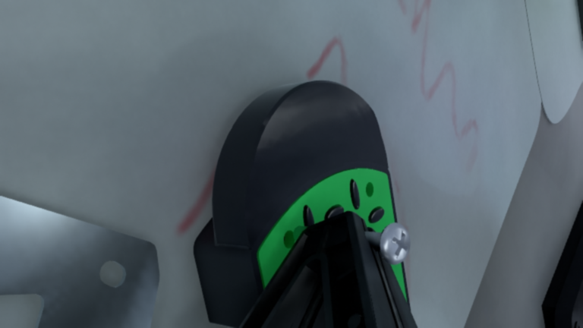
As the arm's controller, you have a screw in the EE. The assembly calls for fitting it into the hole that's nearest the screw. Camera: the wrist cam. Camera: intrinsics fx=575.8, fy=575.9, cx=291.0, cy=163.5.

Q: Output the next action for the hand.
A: Swing the screw's rear end 15° away from the camera, pivoting on its leading end. Move the screw 1 mm down in the image and 1 mm away from the camera. Then guide it straight in.
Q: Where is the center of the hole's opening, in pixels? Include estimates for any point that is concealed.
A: (289, 239)
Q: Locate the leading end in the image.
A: (299, 234)
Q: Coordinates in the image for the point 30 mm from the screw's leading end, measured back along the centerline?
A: (396, 243)
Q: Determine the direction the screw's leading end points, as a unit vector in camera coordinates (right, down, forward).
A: [-0.60, 0.04, 0.80]
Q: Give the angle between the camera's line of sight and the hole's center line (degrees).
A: 52°
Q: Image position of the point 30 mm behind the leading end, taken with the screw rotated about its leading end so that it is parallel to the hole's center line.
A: (419, 242)
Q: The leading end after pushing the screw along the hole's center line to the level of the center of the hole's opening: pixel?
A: (287, 233)
